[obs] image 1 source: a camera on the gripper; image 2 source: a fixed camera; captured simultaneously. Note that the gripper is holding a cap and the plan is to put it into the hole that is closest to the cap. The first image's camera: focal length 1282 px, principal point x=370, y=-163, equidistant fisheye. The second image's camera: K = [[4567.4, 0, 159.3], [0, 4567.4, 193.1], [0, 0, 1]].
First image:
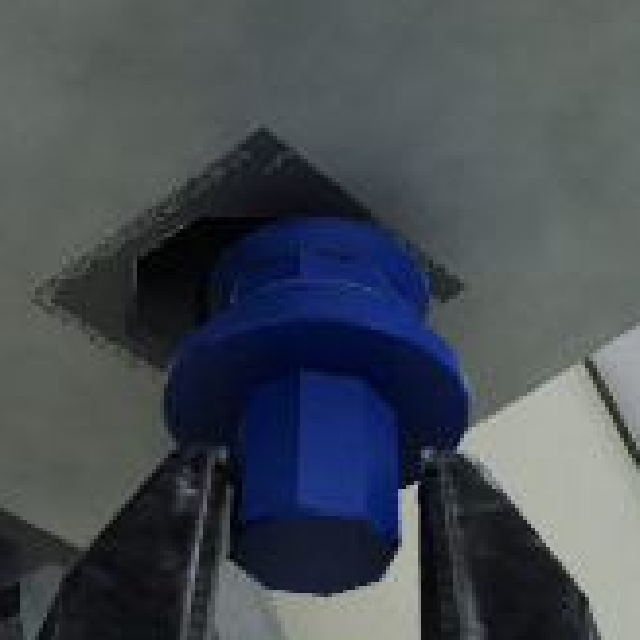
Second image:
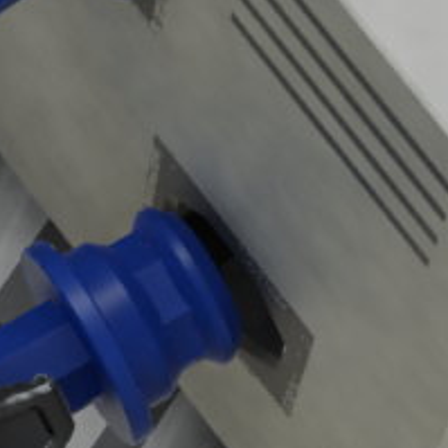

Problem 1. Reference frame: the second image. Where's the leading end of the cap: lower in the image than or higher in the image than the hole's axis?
Higher

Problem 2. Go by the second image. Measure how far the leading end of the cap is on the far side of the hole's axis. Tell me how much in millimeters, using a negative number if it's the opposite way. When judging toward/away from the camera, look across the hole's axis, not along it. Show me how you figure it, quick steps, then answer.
The second image: leading end at x=206, y=274, hole at x=223, y=282
The first image: leading end at x=318, y=280, hole at x=240, y=299
Let g be the gap along the axis, d the offset away from the second image's camera, and s the offset downward in the second image
s ≈ -1.7 mm
In the second image it looks 1.0 mm out along the axis: 0.97 g + 0.26 d = 1.0
In the first image it looks 6.7 mm across the axis (right is positive): -0.89 d + 0.46 s = 6.7
Solving: g = 3.3 mm, d = -8.4 mm
So: -8.4

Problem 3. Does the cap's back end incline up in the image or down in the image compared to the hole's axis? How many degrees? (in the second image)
4° up

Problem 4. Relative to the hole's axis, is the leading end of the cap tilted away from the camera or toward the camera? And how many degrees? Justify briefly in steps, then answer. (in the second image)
If it were straight, the cap would be seen about 75° from end-on
It's seen about 80° from end-on
Its back end leans 80 - 75 = 5° away from the camera, so its leading end points toward the camera
So: 5° toward
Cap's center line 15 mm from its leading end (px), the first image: x=316, y=415
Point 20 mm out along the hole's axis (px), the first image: x=255, y=482
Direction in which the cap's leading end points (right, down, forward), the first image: [-0.02, -0.41, 0.91]
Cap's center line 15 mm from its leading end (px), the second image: x=80, y=346
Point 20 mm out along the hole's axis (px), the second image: x=69, y=387
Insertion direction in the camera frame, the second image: [0.80, -0.54, 0.26]
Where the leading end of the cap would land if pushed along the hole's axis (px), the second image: x=232, y=256
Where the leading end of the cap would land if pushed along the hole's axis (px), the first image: x=315, y=252
